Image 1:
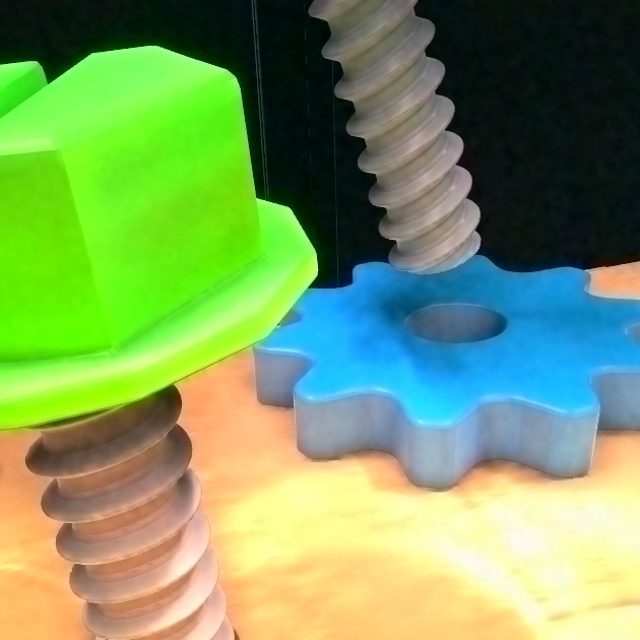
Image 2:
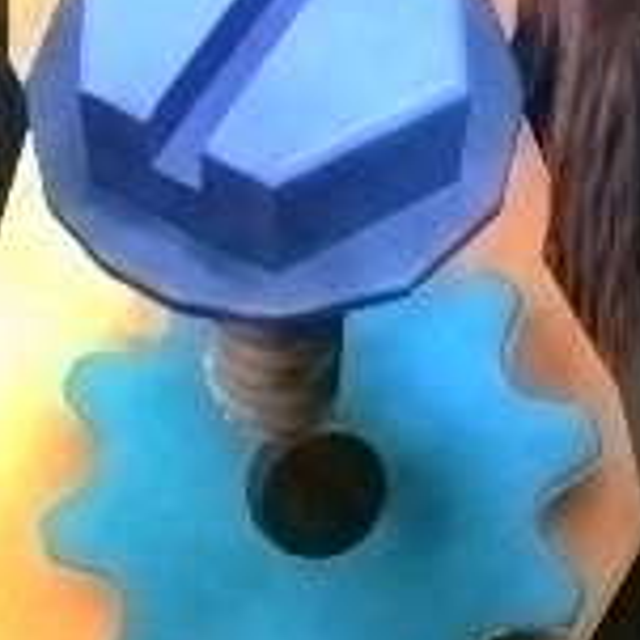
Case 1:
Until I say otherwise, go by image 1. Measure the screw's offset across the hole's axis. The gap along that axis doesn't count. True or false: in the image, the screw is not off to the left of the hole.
False
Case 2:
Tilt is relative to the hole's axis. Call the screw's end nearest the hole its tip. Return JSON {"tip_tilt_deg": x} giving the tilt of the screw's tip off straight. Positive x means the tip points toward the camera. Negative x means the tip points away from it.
{"tip_tilt_deg": -8.1}
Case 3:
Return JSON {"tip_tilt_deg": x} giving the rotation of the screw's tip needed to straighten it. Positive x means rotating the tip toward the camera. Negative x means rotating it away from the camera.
{"tip_tilt_deg": 8.1}
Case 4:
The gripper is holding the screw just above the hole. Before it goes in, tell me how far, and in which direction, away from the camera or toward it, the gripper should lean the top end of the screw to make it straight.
8.1 degrees, away from the camera
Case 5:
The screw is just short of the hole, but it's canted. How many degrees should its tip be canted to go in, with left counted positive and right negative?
+16.0°
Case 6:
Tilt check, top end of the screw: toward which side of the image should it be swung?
Right
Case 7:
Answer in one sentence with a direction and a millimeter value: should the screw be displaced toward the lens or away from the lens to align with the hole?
It should be displaced 7.4 mm away from the lens.
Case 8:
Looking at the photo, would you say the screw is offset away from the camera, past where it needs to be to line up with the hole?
No
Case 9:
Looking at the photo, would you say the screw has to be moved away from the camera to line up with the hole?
Yes
